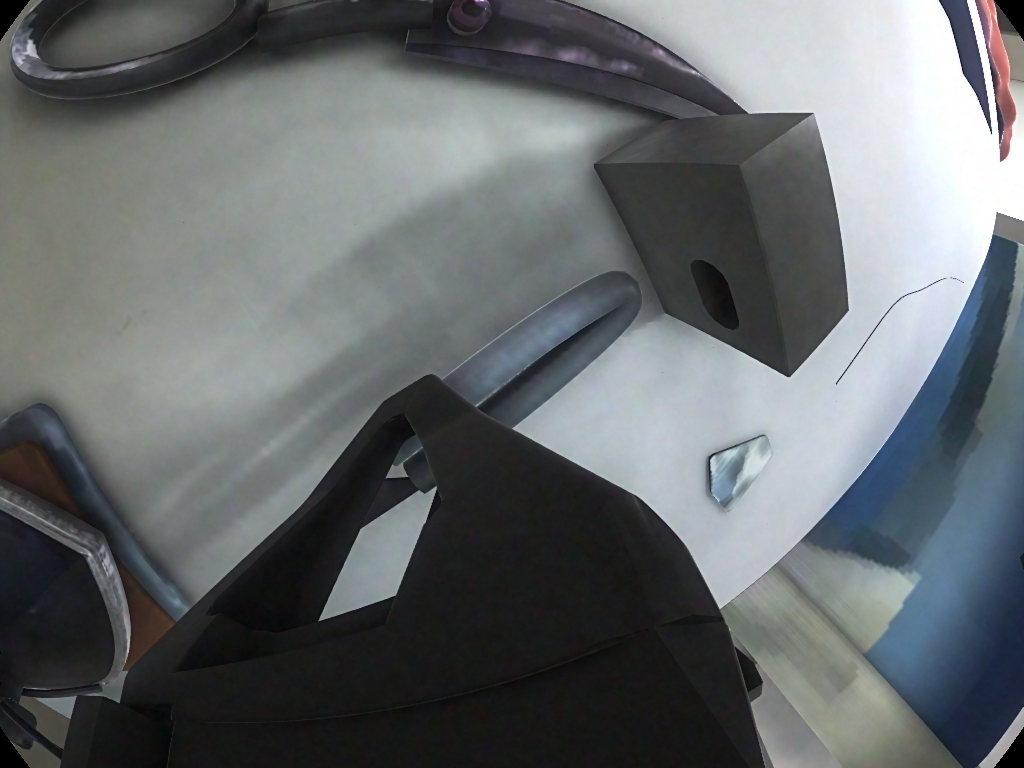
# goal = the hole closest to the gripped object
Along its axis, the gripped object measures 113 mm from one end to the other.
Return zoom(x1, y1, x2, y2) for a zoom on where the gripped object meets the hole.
zoom(340, 40, 820, 520)
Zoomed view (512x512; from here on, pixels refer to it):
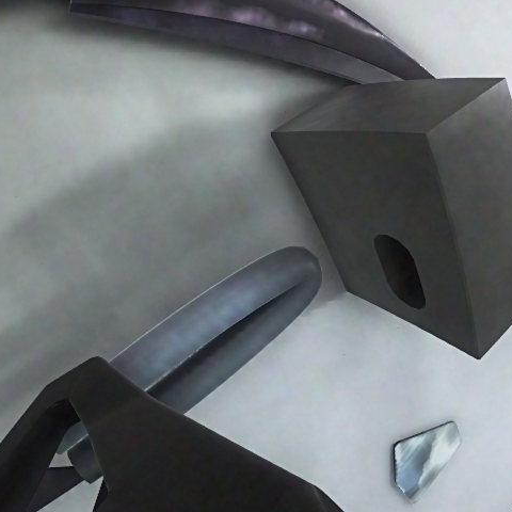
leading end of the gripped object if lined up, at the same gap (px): (343, 320)
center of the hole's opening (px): (400, 272)
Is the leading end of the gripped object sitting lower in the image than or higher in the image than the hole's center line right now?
higher
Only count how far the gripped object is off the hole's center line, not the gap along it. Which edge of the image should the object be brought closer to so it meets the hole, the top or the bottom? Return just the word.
bottom
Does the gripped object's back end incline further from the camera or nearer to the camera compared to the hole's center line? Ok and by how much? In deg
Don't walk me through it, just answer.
4 deg nearer
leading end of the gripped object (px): (315, 259)
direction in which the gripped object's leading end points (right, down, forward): [0.79, -0.61, 0.07]
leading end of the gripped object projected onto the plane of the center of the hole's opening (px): (377, 211)
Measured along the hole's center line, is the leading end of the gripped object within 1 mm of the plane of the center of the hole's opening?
no
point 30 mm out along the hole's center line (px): (319, 341)
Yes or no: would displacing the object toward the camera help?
No
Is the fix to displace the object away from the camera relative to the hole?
Yes
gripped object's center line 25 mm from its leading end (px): (231, 323)
